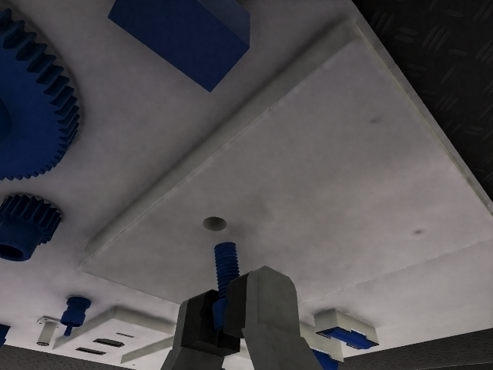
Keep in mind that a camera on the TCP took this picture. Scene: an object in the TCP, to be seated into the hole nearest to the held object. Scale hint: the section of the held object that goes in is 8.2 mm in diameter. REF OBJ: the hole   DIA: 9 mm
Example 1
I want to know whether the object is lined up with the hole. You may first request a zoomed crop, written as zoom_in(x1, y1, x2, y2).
zoom_in(190, 190, 300, 300)
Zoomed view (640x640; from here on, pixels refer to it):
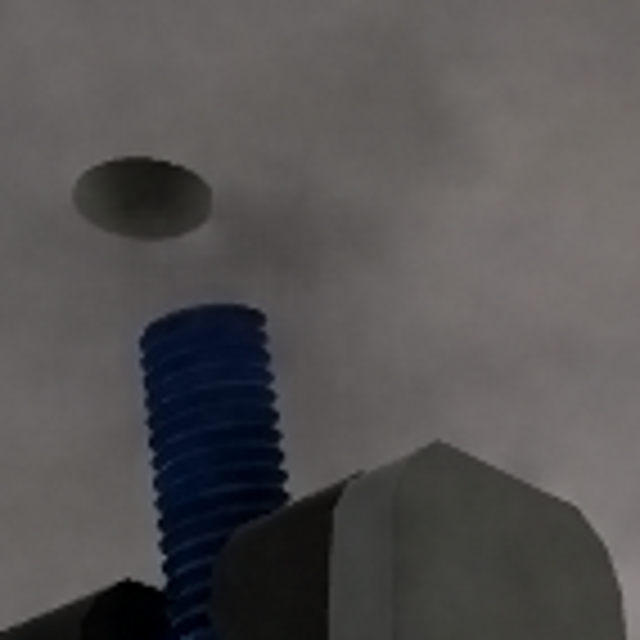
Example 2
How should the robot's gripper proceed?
Swing the object's rear end 10 deg to the left and 10 deg toward the viewer, pivoting on its leading end. Move the object 4.5 mm to the left and 3.9 mm toward the viewer. Then slide it straight in.
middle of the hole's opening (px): [143, 201]
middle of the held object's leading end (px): [202, 326]
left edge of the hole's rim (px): [73, 196]
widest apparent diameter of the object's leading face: 129 px
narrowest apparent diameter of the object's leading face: 46 px
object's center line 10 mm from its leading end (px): [220, 479]
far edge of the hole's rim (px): [141, 240]
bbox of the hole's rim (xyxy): [73, 160, 213, 240]
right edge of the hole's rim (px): [213, 206]
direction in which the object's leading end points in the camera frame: [-0.15, -0.84, 0.52]
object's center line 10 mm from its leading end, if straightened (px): [192, 470]
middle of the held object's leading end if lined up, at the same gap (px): [134, 288]
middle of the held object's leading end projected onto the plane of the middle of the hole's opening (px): [208, 239]
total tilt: 14 deg
